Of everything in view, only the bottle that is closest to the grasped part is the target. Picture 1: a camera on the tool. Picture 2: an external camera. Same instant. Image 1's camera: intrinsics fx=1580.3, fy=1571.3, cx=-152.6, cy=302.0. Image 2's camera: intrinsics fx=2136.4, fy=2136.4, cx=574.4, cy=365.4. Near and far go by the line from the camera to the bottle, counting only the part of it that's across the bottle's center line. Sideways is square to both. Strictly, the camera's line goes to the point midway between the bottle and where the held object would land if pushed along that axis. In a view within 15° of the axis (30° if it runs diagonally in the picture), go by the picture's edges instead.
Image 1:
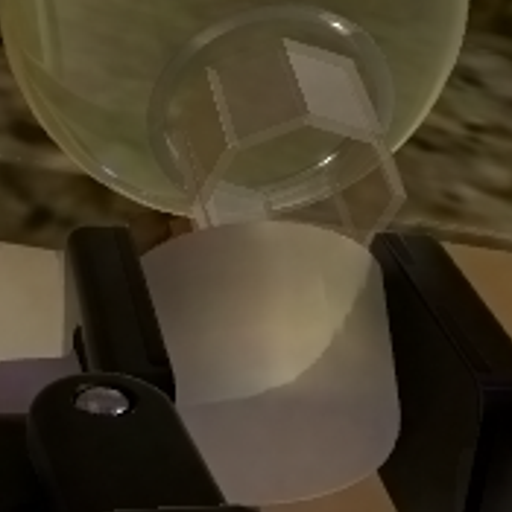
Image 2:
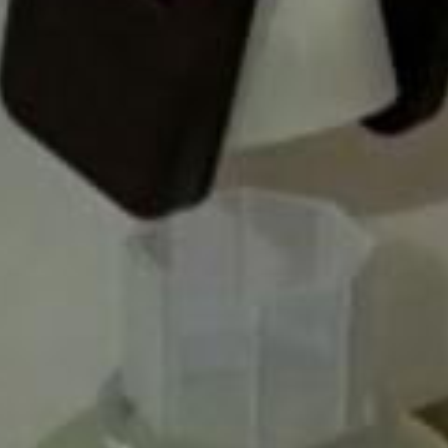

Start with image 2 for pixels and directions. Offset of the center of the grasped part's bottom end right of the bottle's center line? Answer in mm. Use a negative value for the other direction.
-0.4
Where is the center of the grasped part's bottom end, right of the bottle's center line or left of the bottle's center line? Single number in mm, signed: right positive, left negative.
-0.4
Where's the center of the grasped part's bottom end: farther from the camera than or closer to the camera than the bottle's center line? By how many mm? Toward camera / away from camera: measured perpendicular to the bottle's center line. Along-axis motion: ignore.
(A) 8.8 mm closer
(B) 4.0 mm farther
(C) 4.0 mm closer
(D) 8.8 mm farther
D
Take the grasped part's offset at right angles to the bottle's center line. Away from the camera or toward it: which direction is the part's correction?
Toward the camera.
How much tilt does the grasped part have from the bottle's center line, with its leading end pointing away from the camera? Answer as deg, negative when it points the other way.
-15
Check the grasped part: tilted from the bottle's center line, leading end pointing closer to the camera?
yes
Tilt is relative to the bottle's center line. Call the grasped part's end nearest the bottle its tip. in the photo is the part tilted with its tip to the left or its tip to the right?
right
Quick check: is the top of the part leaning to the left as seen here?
Yes.
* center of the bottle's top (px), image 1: x=298, y=202
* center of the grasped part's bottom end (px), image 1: x=246, y=293
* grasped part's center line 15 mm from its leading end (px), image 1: x=258, y=418
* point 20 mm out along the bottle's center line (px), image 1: x=338, y=321
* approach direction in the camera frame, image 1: [0.03, -0.63, 0.77]
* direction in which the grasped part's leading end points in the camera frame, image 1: [0.05, -0.85, 0.52]
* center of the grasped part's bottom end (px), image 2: x=247, y=122
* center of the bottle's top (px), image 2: x=251, y=242
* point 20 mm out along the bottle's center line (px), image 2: x=253, y=33
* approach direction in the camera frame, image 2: [-0.09, 0.86, 0.50]
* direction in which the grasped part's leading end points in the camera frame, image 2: [0.16, 0.94, 0.29]
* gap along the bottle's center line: 7.7 mm
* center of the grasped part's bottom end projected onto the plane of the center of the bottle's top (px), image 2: x=246, y=198
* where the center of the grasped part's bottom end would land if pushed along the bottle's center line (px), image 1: x=234, y=249
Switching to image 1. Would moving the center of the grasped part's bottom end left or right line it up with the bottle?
right
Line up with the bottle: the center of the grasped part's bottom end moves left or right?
right
